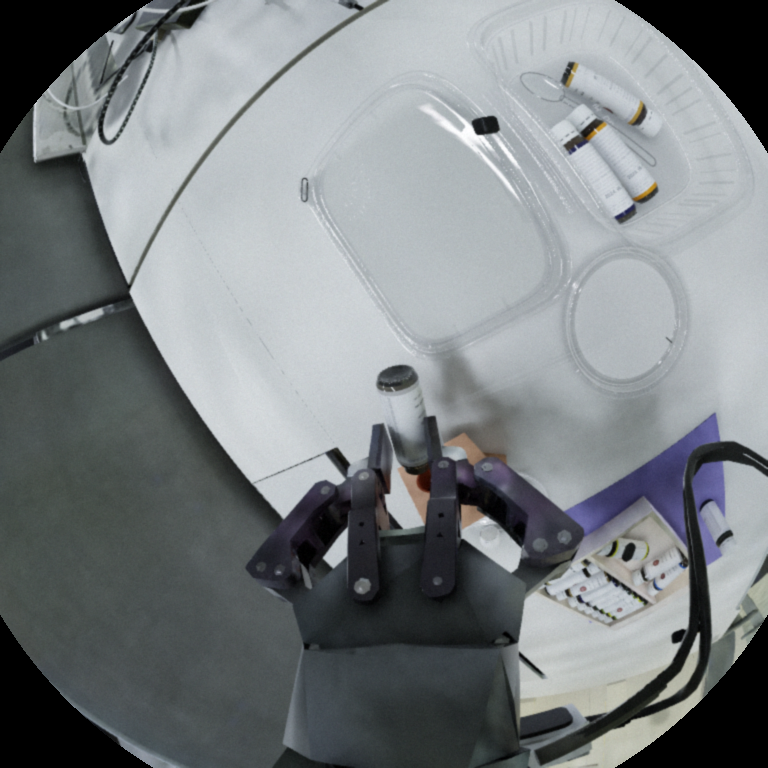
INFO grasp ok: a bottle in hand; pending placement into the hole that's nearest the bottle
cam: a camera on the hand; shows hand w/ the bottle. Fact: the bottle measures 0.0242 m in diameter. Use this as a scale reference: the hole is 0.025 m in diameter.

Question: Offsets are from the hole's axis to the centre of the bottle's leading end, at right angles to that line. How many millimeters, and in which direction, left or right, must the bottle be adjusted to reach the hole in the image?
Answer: 7.1 mm, right
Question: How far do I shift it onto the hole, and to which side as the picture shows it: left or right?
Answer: 7.1 mm to the right
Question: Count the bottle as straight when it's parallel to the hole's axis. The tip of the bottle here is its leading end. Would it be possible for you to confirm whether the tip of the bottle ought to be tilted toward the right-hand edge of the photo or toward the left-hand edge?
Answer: It ought to be tilted toward the right-hand edge.
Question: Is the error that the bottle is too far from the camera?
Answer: No
